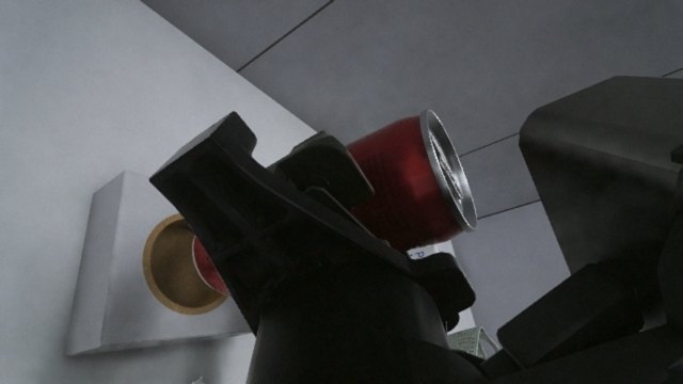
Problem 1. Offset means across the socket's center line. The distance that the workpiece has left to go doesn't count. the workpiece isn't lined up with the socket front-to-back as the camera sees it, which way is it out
back, away from the camera
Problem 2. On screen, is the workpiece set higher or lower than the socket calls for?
lower
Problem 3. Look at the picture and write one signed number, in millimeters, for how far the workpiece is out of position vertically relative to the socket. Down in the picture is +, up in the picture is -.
+3 mm
